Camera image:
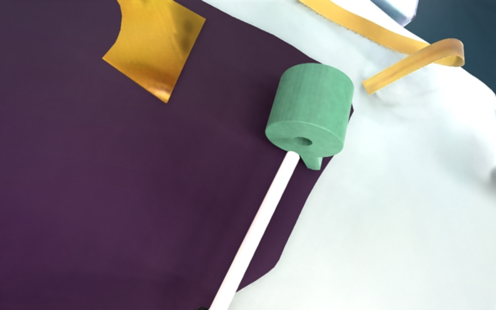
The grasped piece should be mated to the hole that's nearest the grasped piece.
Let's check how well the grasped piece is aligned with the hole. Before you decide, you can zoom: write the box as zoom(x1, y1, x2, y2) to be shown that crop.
zoom(240, 110, 340, 210)
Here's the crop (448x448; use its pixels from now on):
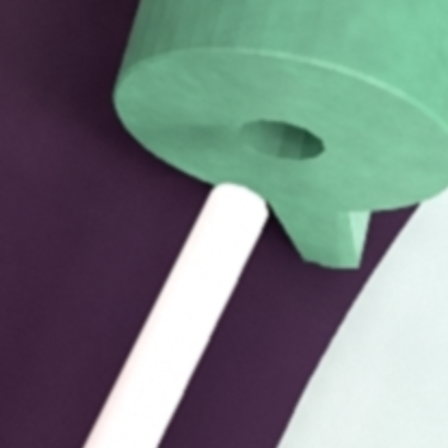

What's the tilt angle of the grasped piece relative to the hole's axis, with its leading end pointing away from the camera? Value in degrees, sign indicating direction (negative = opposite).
1

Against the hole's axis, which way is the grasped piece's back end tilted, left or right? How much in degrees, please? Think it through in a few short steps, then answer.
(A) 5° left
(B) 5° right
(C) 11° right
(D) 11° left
Leading end at [242, 196]
30 mm back along its center line: [150, 384]
If it were straight, that would be at [191, 400]
The difference has a component of 43.4 px left
At about 7.57 px/mm, that's 43.4 / 7.57 = 5.7 mm
Its back end leans asin(5.7 / 30) = 11° that way, so its leading end points right
Answer: D

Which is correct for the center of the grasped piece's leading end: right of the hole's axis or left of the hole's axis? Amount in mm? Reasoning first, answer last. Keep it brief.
Leading end at [242, 196], hole at [280, 140]
Gap along the axis ≈ 10.0 mm
Pushed straight in, it lands at [258, 134]
Its miss has a component of 23.5 px left
Scale that way ≈ 7.06 px/mm
Offset = 23.5 / 7.06 = 3.3 mm
Answer: left, 3.3 mm

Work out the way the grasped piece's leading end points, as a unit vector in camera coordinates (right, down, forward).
[0.46, -0.84, 0.29]
